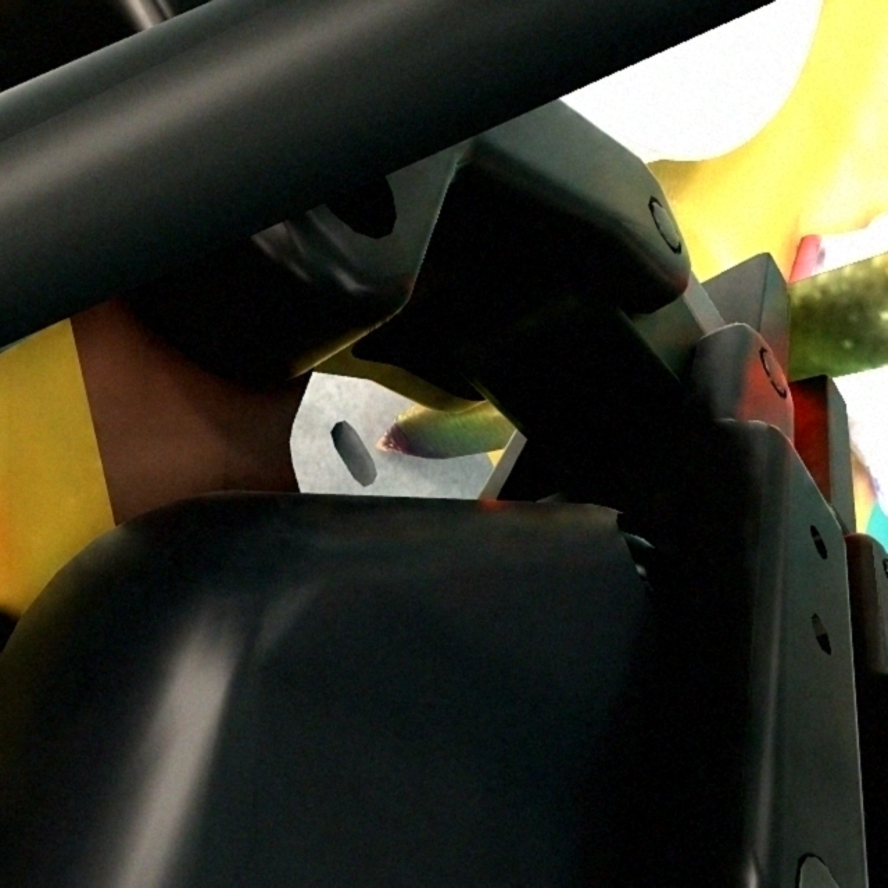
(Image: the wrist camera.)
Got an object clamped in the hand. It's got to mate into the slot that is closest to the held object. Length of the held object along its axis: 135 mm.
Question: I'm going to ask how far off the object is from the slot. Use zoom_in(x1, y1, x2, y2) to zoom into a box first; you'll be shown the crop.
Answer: zoom_in(270, 280, 560, 570)
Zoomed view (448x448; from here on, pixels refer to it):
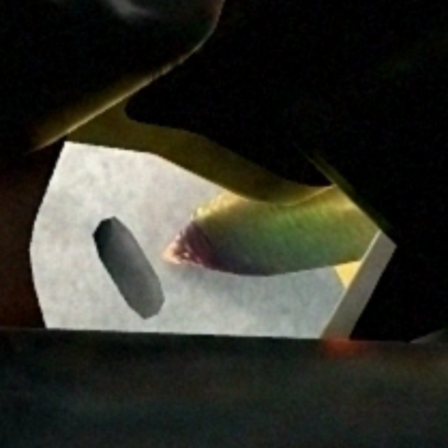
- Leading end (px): (162, 258)
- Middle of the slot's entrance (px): (129, 268)
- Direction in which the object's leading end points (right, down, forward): [-0.58, 0.14, 0.80]
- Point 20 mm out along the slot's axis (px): (207, 271)
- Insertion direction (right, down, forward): [-0.64, -0.01, 0.77]
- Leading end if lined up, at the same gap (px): (145, 268)
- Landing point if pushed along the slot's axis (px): (146, 257)

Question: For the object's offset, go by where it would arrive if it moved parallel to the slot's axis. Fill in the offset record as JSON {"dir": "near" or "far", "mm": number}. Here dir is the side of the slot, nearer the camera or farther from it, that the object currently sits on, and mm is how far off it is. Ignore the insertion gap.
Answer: {"dir": "far", "mm": 3.1}

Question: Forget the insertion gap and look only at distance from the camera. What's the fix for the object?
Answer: Move it toward the camera.

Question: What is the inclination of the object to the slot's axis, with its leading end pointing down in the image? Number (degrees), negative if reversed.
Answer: 8

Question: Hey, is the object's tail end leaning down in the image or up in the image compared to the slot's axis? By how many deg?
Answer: Up, 8°

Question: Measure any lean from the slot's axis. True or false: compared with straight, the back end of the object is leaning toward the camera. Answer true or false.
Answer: true
